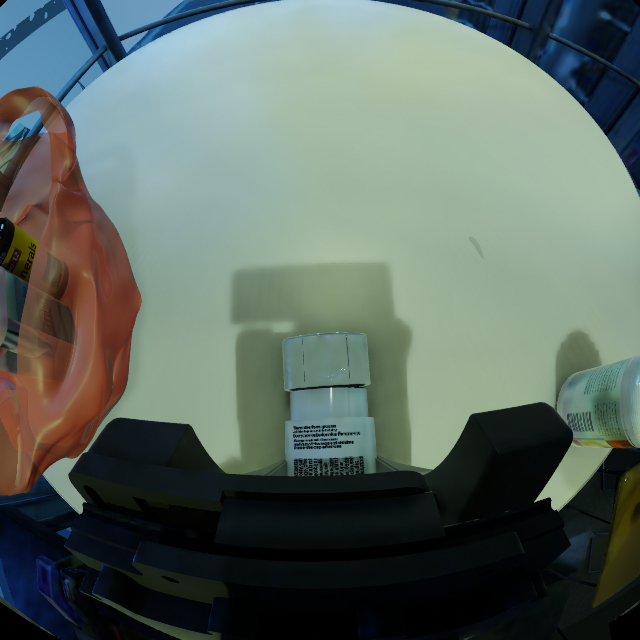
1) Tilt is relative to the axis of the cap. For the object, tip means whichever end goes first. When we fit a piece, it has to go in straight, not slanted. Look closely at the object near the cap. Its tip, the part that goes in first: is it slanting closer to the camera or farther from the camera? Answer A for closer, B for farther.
B
